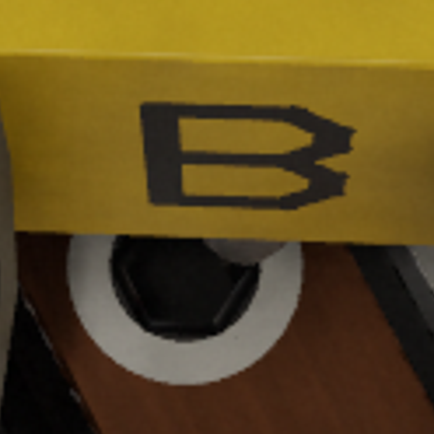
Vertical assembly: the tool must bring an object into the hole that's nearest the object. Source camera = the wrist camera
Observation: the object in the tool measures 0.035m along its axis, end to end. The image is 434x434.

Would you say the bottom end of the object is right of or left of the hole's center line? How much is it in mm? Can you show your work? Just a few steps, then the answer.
Lower end at (245, 228), hole at (185, 267)
Gap along the axis ≈ 3.0 mm
Pushed straight in, it lands at (242, 234)
Its miss has a component of 56.7 px right
Scale that way ≈ 16.75 px/mm
Offset = 56.7 / 16.75 = 3.4 mm
Final answer: Right, 3.4 mm

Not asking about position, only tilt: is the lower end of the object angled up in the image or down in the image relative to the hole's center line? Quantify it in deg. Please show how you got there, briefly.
Lower end at (245, 228)
30 mm back along its center line: (250, 13)
If it were straight, that would be at (291, 152)
The difference has a component of 141.3 px up in the image
At about 21.61 px/mm, that's 141.3 / 21.61 = 6.5 mm
Its top leans asin(6.5 / 30) = 13° that way, so its lower end points down in the image
Final answer: Down, 13 degrees

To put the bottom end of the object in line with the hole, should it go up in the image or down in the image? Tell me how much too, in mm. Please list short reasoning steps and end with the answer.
Lower end at (245, 228), hole at (185, 267)
Gap along the axis ≈ 3.0 mm
Pushed straight in, it lands at (242, 234)
Its miss has a component of 32.6 px up in the image
Scale that way ≈ 16.7 px/mm
Offset = 32.6 / 16.7 = 2.0 mm
Final answer: Down, 2.0 mm

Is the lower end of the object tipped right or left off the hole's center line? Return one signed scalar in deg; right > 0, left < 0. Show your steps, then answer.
Lower end at (245, 228)
30 mm back along its center line: (250, 13)
If it were straight, that would be at (291, 152)
The difference has a component of 38.4 px left
At about 21.92 px/mm, that's 38.4 / 21.92 = 1.8 mm
Its top leans asin(1.8 / 30) = 3° that way, so its lower end points right
Final answer: 3
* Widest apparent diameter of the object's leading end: 89 px
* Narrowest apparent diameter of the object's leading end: 84 px
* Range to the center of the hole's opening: 13.3 cm
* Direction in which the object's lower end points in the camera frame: [0.02, 0.37, 0.93]
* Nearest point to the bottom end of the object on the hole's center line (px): (187, 262)
